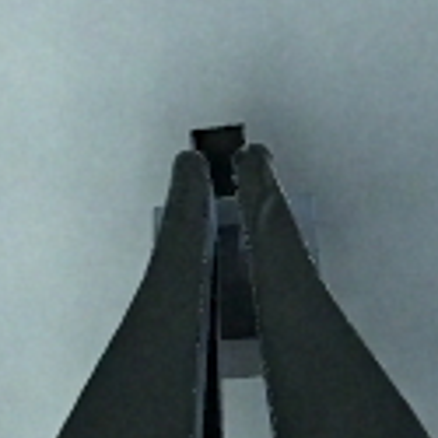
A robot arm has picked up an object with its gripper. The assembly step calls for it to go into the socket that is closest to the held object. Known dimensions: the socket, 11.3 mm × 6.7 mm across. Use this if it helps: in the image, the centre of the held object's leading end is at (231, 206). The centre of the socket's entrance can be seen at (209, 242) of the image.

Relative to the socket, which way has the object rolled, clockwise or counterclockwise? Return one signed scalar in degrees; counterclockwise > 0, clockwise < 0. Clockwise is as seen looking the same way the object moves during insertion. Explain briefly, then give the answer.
Across its leading end, its midline runs from (206, 209) to (256, 202)
Matched to the socket, that would run from (206, 208) to (256, 203)
So it's rolled about 2° counterclockwise
Answer: 2

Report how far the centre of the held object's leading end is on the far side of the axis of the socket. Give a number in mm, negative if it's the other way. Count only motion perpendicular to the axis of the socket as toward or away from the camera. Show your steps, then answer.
Leading end at (231, 206), socket at (209, 242)
Gap along the axis ≈ 5.7 mm
Pushed straight in, it lands at (234, 221)
Its miss has a component of 14.4 px farther from the camera
Scale that way ≈ 4.47 px/mm
Offset = 14.4 / 4.47 = 3.2 mm
Answer: 3.2

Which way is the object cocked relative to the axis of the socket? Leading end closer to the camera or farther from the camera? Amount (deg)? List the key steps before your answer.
If it were straight, the object would be seen about 33° from end-on
It's seen about 34° from end-on
Its tail end leans 34 - 33 = 1° farther from the camera, so its leading end points closer to the camera
Answer: 1° closer
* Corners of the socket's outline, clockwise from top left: (179, 229), (237, 224), (239, 254), (179, 260)
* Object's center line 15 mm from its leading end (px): (222, 158)
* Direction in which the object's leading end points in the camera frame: [0.13, 0.56, 0.82]
